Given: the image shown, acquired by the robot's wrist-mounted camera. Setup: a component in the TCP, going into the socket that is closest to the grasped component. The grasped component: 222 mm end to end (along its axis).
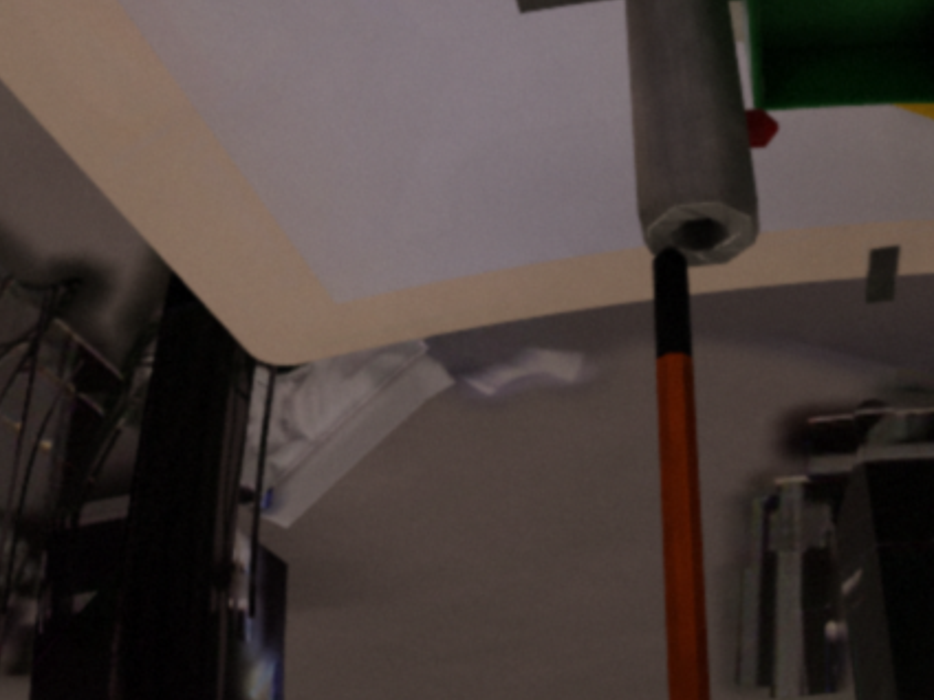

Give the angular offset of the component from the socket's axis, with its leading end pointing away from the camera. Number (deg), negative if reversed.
1
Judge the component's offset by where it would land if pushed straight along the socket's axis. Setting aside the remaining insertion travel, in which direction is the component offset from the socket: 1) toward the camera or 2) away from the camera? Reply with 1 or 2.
2
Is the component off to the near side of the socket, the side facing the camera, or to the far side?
far
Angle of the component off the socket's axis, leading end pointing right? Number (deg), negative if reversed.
1
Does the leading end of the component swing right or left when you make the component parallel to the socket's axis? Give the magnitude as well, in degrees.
1° left
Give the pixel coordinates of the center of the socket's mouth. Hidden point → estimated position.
(701, 236)
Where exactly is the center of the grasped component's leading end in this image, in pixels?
(669, 253)
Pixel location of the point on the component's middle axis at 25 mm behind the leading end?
(673, 351)
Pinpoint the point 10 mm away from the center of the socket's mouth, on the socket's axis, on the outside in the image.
(704, 274)
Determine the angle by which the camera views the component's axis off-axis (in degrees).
51
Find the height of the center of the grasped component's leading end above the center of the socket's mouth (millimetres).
1
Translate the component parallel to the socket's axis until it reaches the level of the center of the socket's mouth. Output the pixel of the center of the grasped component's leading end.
(669, 249)
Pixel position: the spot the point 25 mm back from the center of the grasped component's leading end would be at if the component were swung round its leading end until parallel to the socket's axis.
(677, 352)
